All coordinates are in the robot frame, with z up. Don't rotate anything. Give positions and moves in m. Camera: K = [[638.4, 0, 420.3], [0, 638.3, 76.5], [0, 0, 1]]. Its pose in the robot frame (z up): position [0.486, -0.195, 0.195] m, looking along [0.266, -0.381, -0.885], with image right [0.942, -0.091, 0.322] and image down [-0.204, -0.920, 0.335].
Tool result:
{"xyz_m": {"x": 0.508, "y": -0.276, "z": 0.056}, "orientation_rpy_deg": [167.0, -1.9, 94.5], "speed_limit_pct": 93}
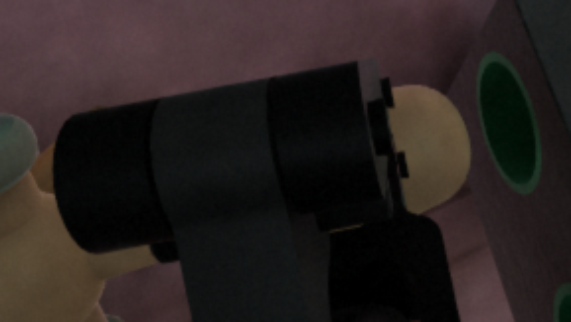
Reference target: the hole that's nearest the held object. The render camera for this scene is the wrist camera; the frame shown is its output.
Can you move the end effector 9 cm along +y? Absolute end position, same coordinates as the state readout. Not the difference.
{"x": 0.508, "y": -0.186, "z": 0.056}

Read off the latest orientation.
[167.0, -1.9, 94.5]
